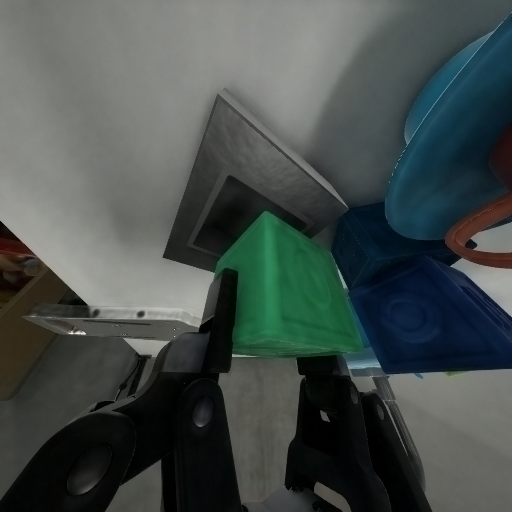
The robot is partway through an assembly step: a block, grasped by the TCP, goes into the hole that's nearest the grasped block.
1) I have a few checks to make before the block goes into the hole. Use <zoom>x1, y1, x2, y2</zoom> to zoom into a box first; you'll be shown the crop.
<zoom>140, 90, 440, 390</zoom>
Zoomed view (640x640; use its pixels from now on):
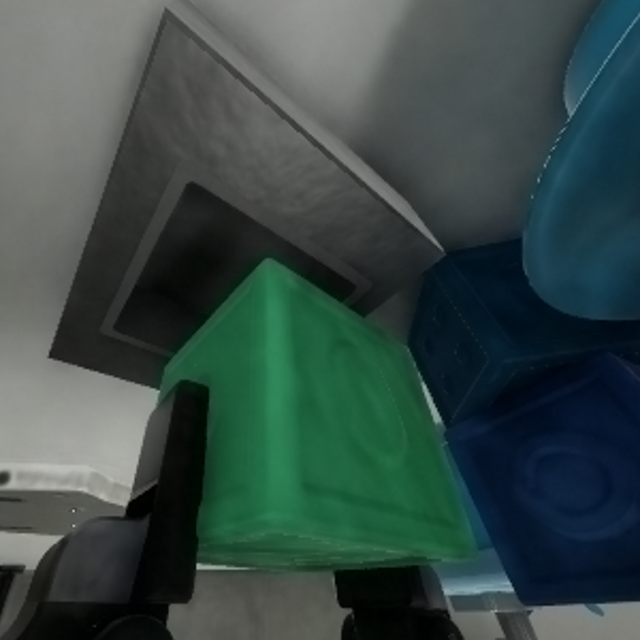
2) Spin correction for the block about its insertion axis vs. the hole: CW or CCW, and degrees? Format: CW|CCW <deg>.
CCW 2
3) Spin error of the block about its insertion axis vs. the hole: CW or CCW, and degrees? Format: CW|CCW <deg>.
CW 2
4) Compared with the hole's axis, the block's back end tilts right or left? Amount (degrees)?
4° left
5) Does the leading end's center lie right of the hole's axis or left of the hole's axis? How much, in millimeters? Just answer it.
14.6 mm right
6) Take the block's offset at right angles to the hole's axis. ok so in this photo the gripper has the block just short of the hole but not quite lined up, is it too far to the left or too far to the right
too far to the right
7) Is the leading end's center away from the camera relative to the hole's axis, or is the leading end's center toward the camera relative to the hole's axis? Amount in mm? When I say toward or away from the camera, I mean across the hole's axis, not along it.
9.0 mm away
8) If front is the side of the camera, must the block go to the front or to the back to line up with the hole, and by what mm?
To the front, 9.0 mm.
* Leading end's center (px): [280, 355]
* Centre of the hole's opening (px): [229, 309]
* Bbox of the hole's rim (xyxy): [111, 177, 360, 380]
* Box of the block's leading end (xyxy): [163, 251, 409, 412]
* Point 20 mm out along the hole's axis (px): [230, 359]
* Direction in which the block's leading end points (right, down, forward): [0.02, -0.79, 0.61]
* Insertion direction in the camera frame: [-0.04, -0.77, 0.63]
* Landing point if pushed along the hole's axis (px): [276, 326]
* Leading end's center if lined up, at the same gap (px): [229, 340]
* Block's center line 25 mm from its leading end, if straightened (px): [290, 430]
